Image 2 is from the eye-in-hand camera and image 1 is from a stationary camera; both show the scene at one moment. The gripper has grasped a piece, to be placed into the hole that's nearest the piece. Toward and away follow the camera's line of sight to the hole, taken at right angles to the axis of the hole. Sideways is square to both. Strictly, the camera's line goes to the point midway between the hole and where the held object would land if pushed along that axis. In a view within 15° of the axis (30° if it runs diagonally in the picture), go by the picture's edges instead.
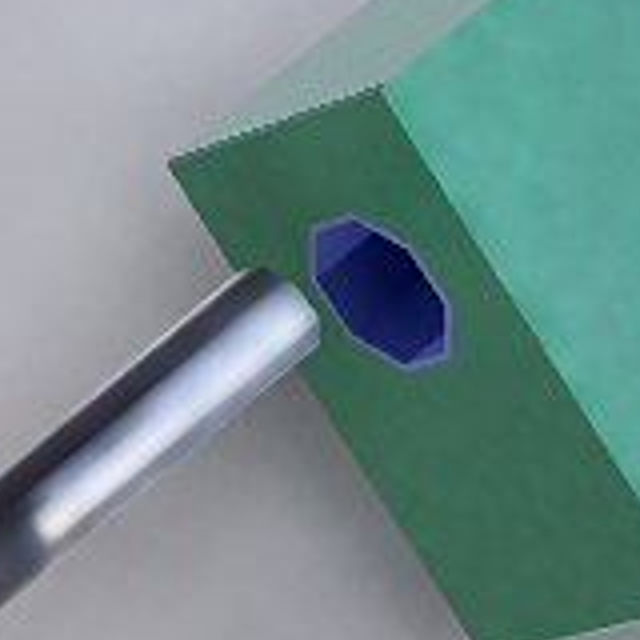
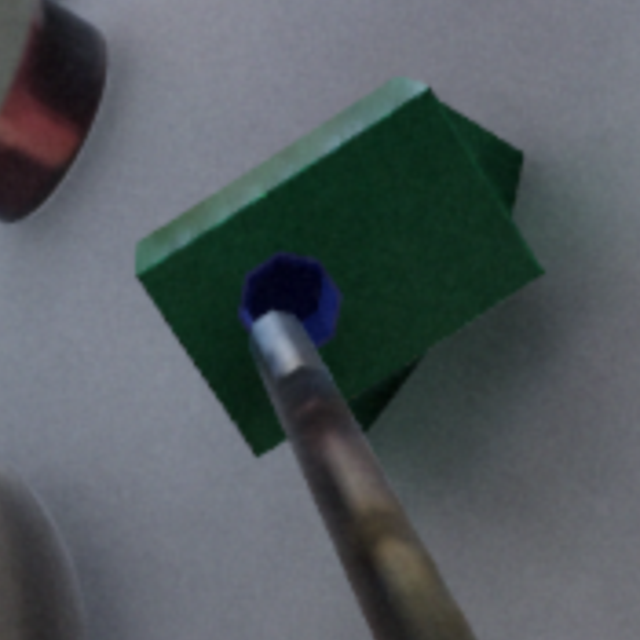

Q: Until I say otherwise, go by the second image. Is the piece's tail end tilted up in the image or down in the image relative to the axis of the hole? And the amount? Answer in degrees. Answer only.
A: 1.1° down
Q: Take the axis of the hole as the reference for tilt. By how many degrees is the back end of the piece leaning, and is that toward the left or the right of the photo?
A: 1.8°, toward the right.
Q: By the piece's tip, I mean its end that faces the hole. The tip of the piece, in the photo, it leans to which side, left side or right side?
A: left
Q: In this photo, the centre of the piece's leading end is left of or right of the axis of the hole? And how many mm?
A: 2 mm left
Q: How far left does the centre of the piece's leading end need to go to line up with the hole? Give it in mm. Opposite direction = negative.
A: -2
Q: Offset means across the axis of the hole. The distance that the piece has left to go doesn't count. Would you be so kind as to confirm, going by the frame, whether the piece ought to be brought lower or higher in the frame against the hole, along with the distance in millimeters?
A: Higher, 3 mm
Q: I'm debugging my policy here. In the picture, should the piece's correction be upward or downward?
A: Upward
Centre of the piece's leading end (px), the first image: [283, 304]
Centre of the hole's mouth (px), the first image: [379, 292]
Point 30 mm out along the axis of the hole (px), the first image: [107, 515]
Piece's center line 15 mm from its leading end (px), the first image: [145, 418]
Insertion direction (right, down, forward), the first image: [0.65, -0.54, 0.53]
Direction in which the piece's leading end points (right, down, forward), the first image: [0.66, -0.56, 0.50]
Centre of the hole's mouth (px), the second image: [290, 306]
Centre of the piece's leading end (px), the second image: [278, 340]
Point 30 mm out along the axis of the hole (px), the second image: [313, 355]
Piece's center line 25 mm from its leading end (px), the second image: [302, 391]
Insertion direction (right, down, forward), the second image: [-0.04, -0.06, 1.00]
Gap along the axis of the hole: 7 mm
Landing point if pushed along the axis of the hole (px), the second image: [274, 330]
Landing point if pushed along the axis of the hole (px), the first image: [342, 256]
